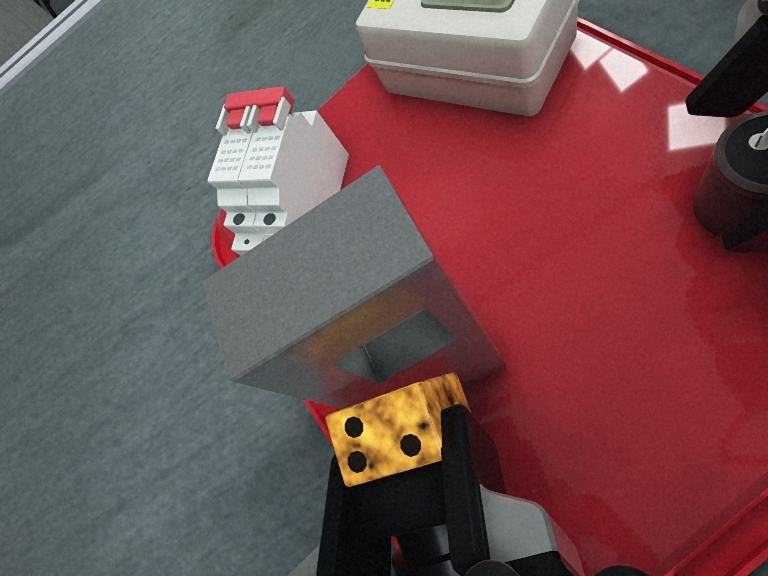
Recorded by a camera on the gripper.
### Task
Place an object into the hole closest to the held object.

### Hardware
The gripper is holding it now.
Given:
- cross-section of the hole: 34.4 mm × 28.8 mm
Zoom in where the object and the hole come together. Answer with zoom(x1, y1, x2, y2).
zoom(130, 136, 570, 576)
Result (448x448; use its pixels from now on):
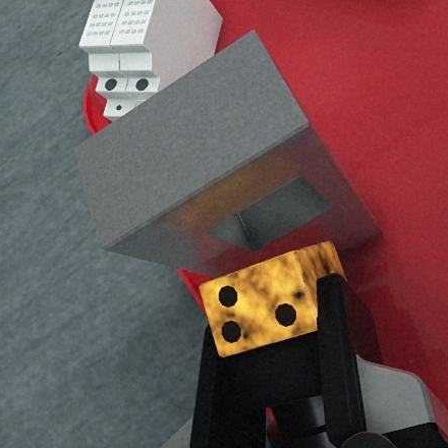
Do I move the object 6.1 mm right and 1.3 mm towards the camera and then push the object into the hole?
Not yet. Swing the object's rear end 6° right and 15° towards the camera, pivoting on its leading end. Turn it 9° clockwise, as seen from its rear end. Then make that move, and push it straight in.
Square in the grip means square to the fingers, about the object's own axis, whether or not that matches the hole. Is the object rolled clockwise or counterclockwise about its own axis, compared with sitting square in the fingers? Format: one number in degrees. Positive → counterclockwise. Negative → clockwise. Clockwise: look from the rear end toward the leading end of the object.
0
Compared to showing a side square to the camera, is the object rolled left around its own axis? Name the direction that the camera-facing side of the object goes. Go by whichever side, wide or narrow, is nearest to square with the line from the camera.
Yes
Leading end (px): [269, 260]
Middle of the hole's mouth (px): [274, 218]
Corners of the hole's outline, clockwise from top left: [203, 231], [300, 173], [332, 207], [253, 252]
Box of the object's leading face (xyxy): [196, 239, 332, 285]
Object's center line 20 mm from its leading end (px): [294, 334]
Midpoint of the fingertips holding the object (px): [286, 313]
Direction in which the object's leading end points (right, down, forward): [-0.32, -0.92, 0.24]
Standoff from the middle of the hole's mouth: 9.9 mm
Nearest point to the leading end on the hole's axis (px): [289, 249]
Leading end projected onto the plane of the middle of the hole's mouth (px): [255, 229]
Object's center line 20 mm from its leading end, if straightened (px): [302, 331]
